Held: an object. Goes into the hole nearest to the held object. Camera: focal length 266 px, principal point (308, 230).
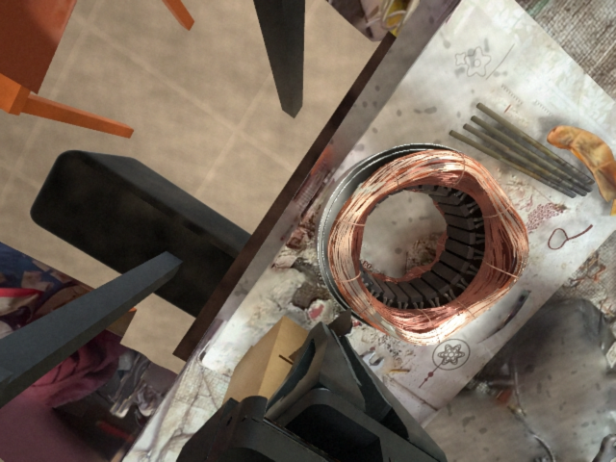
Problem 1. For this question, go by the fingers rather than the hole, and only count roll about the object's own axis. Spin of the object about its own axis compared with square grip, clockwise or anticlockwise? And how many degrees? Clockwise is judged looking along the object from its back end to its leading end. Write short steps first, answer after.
Across its leading end, its midline runs from (288, 356) to (301, 367)
Square in the fingers, that would run from (288, 358) to (301, 366)
So it's rolled about 10° clockwise
So: 10 deg clockwise
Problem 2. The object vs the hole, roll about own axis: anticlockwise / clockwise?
clockwise
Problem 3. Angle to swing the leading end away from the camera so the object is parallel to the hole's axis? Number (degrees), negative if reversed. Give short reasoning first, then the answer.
If it were straight, the object would be seen about 45° from end-on
It's seen about 45° from end-on
Its back end leans 45 - 45 = 0°
So: 0
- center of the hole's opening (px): (286, 360)
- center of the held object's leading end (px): (295, 362)
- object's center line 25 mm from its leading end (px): (316, 344)
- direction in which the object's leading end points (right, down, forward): [-0.58, 0.69, 0.42]
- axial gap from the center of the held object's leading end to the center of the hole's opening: 5.7 mm
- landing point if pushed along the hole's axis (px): (290, 366)
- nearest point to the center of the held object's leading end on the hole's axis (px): (290, 356)
